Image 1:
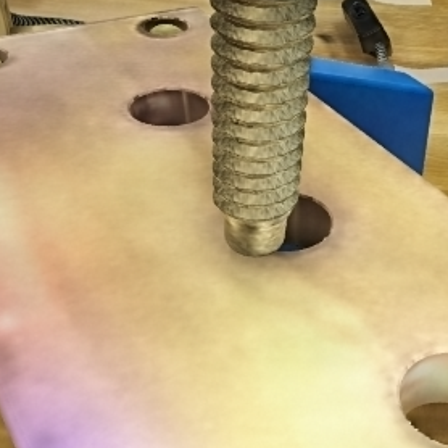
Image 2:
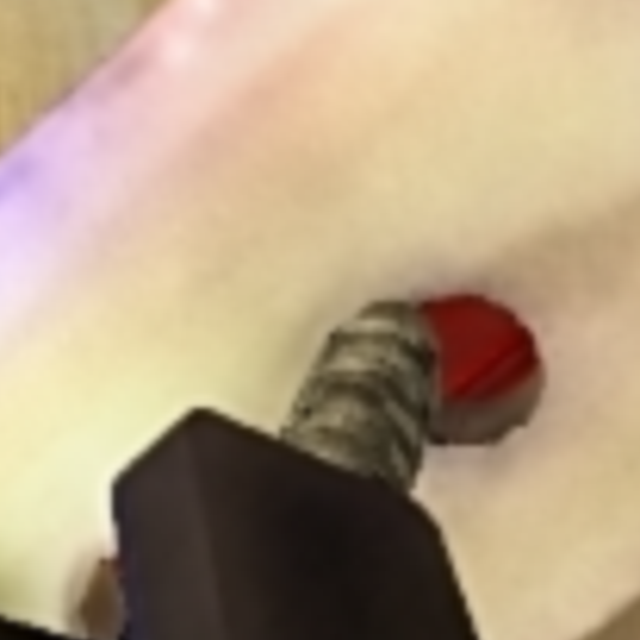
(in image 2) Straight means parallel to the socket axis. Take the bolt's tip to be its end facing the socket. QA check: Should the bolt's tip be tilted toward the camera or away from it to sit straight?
The tip should be tilted 5° away from the camera.

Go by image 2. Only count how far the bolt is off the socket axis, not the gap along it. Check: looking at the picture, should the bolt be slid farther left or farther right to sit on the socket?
Farther right

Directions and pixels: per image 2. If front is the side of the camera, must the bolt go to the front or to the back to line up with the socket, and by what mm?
To the back, 1.4 mm.
